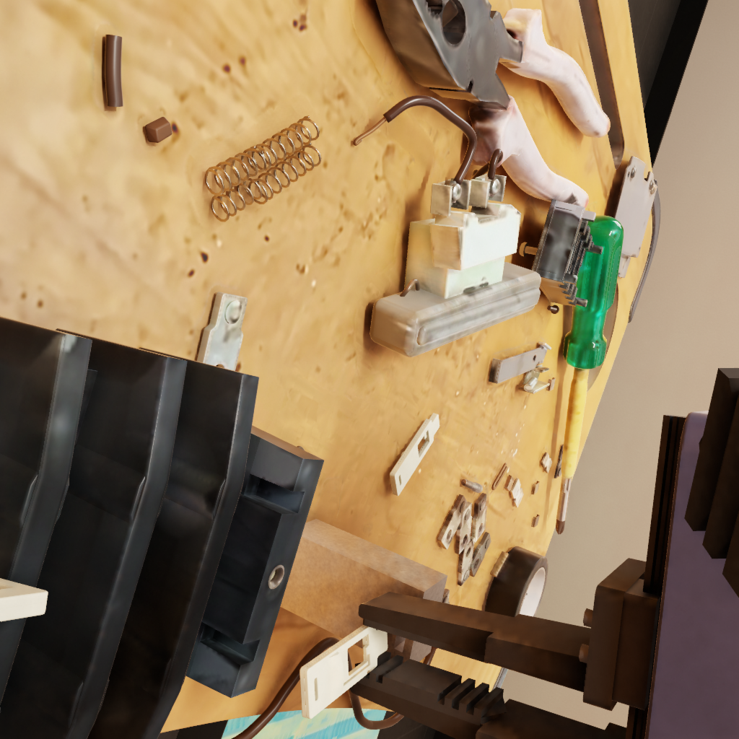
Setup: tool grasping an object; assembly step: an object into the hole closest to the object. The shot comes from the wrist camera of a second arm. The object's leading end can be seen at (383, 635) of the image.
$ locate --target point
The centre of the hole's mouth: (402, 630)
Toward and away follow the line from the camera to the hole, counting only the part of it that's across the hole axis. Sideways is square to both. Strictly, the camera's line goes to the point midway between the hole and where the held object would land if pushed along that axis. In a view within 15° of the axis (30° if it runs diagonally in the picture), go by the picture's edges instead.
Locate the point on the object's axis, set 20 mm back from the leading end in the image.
(346, 663)
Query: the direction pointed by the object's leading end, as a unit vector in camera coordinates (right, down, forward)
[0.50, -0.06, 0.86]
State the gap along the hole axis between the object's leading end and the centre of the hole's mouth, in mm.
11.3
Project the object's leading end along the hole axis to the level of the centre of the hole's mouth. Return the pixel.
(402, 621)
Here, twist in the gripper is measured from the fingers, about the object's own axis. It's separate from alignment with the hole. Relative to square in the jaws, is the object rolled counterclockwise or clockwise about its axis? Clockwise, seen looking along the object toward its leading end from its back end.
counterclockwise
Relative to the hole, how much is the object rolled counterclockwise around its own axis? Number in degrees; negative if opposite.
16
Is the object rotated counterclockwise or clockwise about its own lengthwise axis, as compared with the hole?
counterclockwise
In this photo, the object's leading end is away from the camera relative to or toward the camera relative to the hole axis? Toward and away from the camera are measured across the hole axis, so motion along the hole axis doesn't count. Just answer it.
toward
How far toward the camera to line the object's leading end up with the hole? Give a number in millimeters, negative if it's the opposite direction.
-1.9
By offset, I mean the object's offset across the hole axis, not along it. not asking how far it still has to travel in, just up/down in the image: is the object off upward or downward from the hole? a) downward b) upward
b
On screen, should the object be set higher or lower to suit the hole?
lower
